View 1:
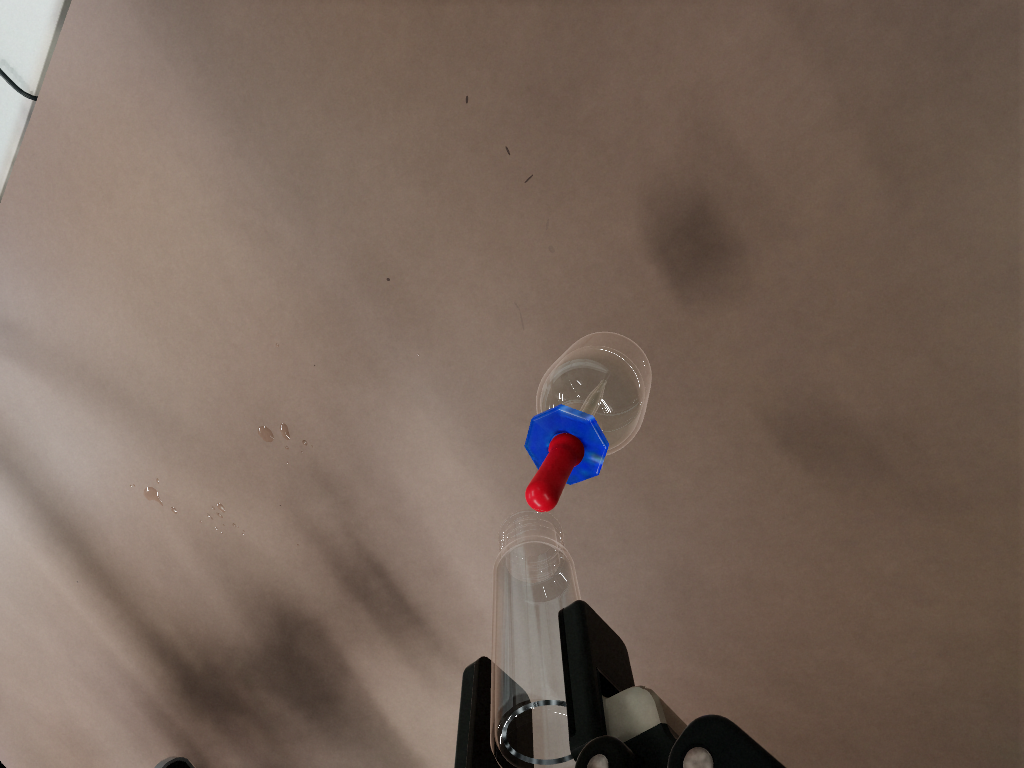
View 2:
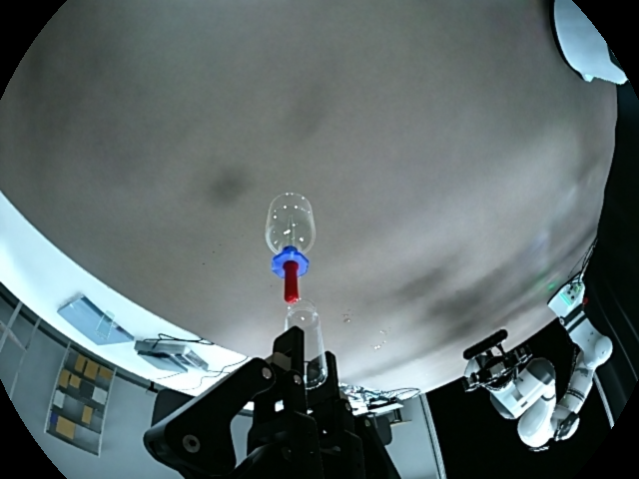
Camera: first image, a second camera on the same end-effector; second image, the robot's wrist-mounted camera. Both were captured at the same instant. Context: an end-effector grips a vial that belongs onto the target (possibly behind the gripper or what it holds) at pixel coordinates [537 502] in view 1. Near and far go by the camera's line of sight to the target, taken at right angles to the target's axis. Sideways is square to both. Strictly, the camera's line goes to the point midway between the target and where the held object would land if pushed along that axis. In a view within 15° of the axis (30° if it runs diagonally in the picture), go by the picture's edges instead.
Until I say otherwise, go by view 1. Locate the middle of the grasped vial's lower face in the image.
(530, 534)
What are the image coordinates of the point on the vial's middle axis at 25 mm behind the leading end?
(535, 586)
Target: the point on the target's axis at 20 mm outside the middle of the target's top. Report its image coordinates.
(519, 536)
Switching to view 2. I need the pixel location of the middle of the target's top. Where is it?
(291, 301)
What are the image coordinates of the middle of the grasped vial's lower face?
(302, 308)
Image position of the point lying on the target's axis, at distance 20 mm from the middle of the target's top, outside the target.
(291, 321)
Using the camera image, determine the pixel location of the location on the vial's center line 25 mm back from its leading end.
(302, 327)
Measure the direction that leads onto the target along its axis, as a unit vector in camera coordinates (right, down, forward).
[-0.09, -0.64, 0.76]
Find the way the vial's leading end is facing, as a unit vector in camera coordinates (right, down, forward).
[-0.08, -0.31, 0.95]
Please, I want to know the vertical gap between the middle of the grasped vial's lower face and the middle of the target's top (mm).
7.3
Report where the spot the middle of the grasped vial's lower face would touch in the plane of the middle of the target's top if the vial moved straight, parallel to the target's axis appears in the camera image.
(301, 301)
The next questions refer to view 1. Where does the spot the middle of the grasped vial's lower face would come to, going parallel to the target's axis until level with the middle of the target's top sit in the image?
(536, 522)
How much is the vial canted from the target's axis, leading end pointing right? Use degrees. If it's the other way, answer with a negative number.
-20
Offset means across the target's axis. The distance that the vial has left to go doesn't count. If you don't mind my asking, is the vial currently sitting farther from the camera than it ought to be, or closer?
farther
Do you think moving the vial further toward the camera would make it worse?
No
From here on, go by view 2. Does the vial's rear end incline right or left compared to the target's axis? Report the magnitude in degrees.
1° left
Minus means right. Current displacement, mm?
-8.8 mm
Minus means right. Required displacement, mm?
8.8 mm
